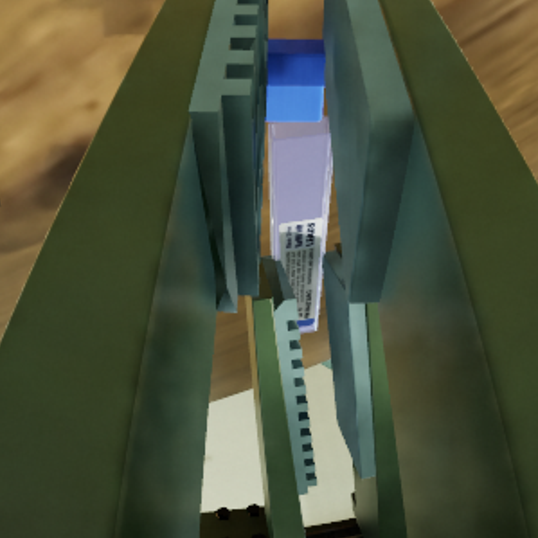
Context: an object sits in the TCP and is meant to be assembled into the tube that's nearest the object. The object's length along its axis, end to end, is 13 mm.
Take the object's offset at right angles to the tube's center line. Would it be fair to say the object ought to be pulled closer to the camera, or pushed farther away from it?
pushed

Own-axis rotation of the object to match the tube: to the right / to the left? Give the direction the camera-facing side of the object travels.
right

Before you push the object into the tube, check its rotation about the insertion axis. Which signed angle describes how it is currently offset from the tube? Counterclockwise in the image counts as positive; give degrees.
-10°

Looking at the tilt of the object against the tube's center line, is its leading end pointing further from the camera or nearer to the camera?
nearer

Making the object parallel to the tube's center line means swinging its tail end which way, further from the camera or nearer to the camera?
nearer
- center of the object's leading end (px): (292, 115)
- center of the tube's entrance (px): (301, 128)
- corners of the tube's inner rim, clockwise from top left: (271, 123), (327, 117), (332, 132), (274, 139)
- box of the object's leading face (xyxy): [261, 108, 322, 123]
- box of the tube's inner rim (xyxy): [271, 117, 332, 139]
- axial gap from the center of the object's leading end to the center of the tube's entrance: 4.2 mm
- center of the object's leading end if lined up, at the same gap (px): (302, 108)
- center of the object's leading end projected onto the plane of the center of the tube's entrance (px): (291, 135)
